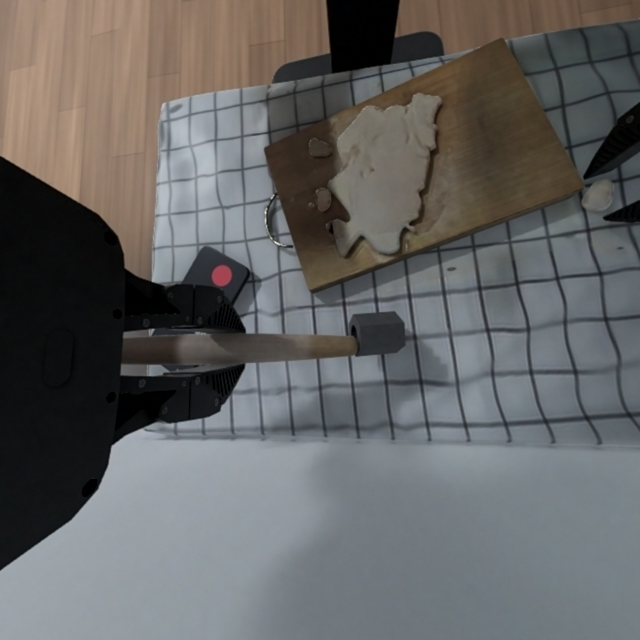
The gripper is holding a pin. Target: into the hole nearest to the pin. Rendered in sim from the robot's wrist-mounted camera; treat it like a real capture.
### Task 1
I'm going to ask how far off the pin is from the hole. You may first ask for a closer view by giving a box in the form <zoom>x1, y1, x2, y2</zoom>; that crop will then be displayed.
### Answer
<zoom>290, 290, 410, 410</zoom>
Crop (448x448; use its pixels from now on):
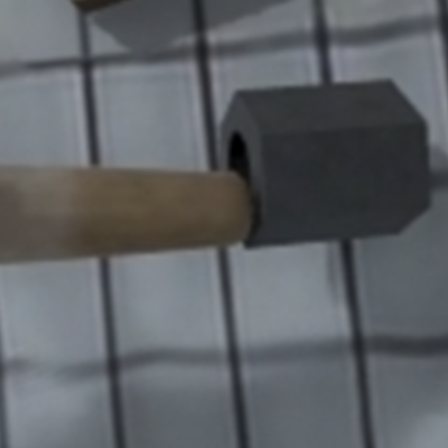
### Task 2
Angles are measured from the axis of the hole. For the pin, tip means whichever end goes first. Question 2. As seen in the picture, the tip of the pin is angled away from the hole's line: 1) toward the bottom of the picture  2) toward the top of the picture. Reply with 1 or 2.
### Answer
1
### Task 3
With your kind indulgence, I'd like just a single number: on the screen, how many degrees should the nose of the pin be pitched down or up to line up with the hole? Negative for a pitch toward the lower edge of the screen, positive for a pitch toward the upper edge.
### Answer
+4°
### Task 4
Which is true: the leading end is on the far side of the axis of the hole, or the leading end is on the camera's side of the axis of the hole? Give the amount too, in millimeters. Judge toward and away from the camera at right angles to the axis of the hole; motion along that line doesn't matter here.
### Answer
Can't tell exactly from this view: probably between 18.0 mm to the camera's side and 4.0 mm to the camera's side. I'd look again from closer, or from another side.
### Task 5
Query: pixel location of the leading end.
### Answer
x=245, y=208
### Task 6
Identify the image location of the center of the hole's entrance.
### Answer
x=239, y=170
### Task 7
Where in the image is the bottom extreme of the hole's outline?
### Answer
x=243, y=210
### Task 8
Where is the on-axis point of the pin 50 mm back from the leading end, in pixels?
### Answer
x=46, y=212
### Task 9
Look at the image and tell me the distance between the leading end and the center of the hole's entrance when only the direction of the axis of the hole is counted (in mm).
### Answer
1.3 mm
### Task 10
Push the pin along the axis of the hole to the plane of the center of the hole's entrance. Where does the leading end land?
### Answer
x=250, y=208
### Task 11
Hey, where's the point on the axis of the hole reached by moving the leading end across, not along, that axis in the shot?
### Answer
x=234, y=170
